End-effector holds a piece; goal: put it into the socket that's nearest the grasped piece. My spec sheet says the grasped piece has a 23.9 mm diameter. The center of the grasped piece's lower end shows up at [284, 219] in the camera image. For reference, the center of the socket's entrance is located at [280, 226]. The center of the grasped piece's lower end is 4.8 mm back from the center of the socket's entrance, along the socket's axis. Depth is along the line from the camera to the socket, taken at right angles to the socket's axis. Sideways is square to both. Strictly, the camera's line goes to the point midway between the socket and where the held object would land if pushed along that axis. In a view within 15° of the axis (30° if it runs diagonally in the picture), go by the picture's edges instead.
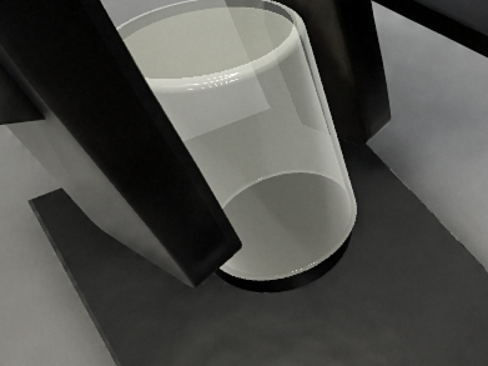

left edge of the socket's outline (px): [200, 242]
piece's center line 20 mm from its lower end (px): [243, 124]
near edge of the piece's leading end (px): [293, 276]
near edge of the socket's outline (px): [292, 289]
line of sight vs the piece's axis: 44°
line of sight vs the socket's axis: 31°
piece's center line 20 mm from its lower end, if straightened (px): [269, 140]
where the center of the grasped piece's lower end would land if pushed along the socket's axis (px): [286, 233]

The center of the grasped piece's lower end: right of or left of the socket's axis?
right

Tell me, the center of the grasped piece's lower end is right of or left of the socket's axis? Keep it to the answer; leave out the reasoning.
right

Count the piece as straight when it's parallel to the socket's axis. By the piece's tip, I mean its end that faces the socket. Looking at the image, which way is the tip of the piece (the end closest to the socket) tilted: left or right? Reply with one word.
right

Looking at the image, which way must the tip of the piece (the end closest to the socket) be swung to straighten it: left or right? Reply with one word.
left

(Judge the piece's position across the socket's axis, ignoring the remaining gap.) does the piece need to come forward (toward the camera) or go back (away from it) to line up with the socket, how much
back, 2 mm

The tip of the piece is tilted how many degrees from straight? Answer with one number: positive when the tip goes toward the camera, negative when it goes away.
+11°

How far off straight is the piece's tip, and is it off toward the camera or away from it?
11°, toward the camera
